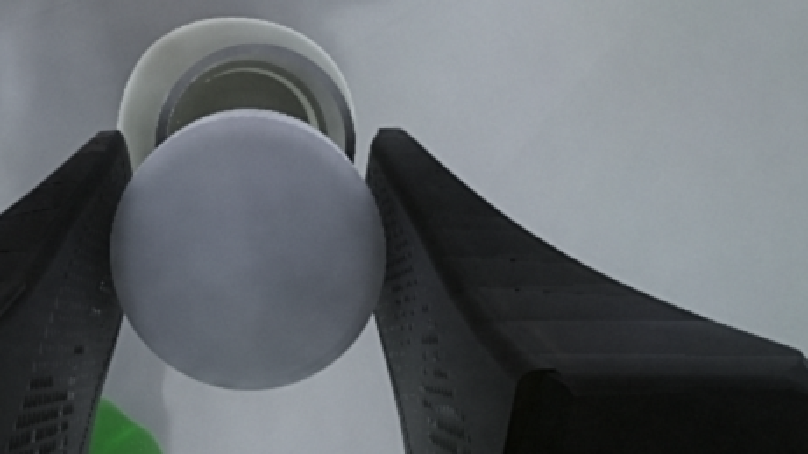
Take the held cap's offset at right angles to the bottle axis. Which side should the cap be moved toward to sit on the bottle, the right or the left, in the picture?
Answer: right

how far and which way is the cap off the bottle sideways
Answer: 1.6 mm left

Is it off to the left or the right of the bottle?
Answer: left

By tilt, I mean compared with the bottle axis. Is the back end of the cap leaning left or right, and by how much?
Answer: Left, 6°

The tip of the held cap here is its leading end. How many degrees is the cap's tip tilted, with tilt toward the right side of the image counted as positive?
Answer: 6°

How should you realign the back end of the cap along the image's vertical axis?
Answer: Tilt it up

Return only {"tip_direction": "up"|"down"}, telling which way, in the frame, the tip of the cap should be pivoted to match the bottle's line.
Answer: {"tip_direction": "down"}

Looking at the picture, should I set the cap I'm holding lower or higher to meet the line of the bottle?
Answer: higher

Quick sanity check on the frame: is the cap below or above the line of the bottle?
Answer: Below
